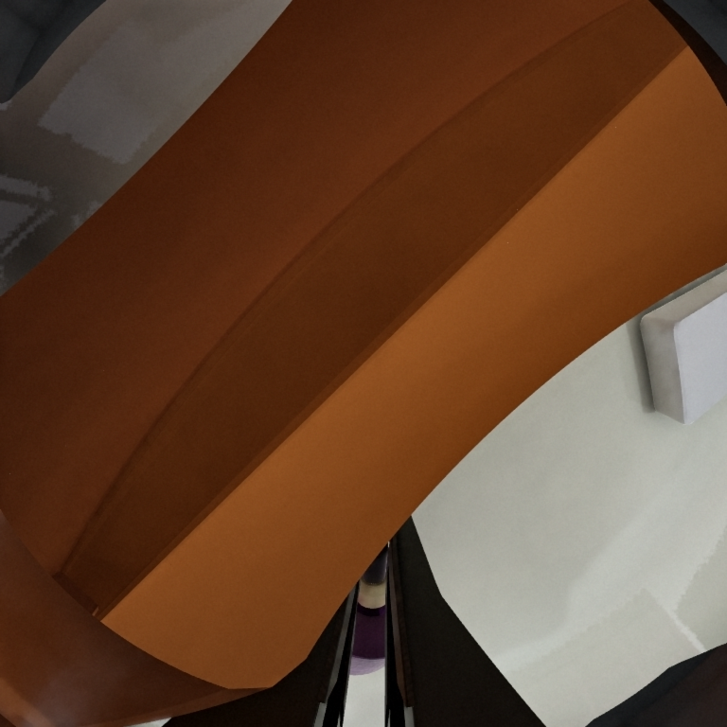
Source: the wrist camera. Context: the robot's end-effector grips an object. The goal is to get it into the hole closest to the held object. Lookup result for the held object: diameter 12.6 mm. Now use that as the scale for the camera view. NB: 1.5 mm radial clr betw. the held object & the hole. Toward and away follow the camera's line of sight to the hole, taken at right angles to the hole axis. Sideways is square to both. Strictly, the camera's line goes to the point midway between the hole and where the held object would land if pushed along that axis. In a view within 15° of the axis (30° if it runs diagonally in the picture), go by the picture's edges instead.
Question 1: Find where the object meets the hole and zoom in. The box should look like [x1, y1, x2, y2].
[340, 540, 440, 640]
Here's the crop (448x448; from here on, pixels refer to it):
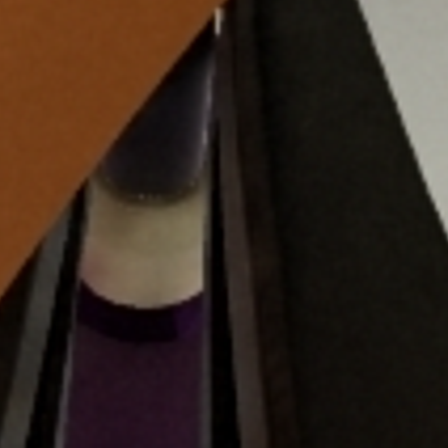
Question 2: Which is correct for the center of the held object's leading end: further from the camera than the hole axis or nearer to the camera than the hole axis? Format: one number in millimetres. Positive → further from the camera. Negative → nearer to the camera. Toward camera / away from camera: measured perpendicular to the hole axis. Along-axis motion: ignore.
-0.2
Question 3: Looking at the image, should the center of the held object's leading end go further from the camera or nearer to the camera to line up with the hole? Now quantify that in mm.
Further, 0.2 mm
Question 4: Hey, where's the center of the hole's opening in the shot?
(140,257)
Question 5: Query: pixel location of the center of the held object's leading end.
(146,246)
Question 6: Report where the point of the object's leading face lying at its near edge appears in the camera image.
(109,306)
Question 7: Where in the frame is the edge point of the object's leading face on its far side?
(181,187)
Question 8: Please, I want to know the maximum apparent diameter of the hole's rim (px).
192 px
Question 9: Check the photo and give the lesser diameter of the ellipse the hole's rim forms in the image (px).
167 px
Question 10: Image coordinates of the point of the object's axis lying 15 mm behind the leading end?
(151,160)
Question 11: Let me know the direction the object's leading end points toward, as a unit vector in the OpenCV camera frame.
[-0.01, 0.89, 0.46]
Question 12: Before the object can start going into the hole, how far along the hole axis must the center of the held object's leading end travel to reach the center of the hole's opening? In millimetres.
3.0 mm
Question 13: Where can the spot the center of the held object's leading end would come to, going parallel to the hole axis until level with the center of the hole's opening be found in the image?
(138,258)
